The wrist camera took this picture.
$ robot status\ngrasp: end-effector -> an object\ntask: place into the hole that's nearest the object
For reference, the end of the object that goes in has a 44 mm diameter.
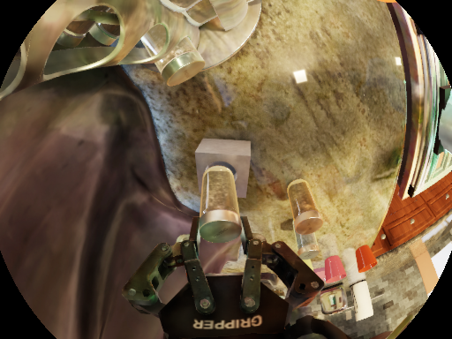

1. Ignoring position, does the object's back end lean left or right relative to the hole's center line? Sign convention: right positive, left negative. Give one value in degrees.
10
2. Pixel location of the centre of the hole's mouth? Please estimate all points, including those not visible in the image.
[220, 174]
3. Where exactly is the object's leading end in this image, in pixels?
[218, 177]
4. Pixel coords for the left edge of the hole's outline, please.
[205, 170]
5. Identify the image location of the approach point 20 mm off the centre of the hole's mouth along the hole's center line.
[218, 183]
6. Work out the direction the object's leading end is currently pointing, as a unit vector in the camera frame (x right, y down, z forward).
[-0.06, -0.57, 0.82]
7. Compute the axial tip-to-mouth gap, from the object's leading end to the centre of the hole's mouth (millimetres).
5
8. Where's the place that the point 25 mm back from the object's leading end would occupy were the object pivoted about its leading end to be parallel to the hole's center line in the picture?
[215, 189]
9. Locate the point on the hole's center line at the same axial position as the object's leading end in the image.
[220, 176]
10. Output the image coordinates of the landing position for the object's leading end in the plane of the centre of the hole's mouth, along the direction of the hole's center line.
[218, 175]
